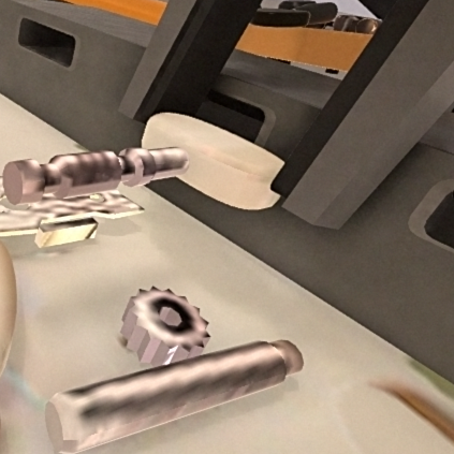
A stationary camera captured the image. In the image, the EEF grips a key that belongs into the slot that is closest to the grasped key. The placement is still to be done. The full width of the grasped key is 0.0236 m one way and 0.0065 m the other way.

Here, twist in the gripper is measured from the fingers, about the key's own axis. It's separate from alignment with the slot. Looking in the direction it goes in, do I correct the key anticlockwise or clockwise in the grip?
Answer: clockwise
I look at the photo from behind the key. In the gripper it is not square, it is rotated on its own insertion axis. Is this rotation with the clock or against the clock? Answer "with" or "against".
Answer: against
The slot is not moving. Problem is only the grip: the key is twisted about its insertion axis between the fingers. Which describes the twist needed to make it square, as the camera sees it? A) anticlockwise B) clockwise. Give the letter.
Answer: B
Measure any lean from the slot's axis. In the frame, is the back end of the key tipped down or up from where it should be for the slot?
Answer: up
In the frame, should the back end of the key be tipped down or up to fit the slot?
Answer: down
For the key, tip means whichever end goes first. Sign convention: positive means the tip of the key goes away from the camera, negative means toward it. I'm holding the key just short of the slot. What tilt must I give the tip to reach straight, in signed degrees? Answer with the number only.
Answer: 5
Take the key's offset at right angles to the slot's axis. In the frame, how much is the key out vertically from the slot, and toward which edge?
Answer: 9.1 mm, toward the bottom edge
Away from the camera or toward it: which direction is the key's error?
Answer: Toward the camera.
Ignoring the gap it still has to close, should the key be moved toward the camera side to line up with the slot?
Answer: No
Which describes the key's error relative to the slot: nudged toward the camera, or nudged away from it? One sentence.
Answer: It's nudged toward the camera.
